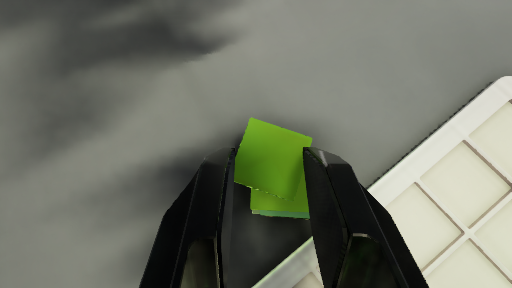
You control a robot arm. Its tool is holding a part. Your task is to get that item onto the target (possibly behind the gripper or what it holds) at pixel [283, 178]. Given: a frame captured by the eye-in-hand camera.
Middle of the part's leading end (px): [270, 159]
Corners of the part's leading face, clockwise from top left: [250, 119], [311, 139], [292, 202], [228, 179]
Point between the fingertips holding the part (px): [270, 154]
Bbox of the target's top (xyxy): [249, 146, 316, 213]
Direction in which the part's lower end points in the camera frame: [-0.03, 0.23, 0.97]
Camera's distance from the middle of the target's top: 11.9 cm
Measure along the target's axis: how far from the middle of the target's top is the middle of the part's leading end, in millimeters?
Hard to tell when looking along the axis: probably 3 to 16 mm. A look from the side would help.
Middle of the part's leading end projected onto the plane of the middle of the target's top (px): [271, 162]
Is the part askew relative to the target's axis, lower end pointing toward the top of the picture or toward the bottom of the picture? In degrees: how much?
Hard to tell from this view: probably between 17° up and 14° down. I'd look again from closer, or from another side.
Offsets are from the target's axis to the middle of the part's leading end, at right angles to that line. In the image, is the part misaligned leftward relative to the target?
Yes
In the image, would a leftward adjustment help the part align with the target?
No
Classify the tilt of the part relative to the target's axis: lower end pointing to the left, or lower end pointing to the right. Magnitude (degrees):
Hard to tell from this view: probably between 13° left and 17° right. A closer look or another angle would help.
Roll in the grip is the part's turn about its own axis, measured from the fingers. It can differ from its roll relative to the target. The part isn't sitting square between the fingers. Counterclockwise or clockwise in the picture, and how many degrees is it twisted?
Clockwise, 17°
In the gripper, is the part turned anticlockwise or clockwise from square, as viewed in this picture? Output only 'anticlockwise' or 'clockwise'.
clockwise
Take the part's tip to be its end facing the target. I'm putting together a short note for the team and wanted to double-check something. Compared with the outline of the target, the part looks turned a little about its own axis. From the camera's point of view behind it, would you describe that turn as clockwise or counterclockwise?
Clockwise
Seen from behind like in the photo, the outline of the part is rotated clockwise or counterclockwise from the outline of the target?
clockwise
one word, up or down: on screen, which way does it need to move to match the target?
down
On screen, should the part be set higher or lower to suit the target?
lower
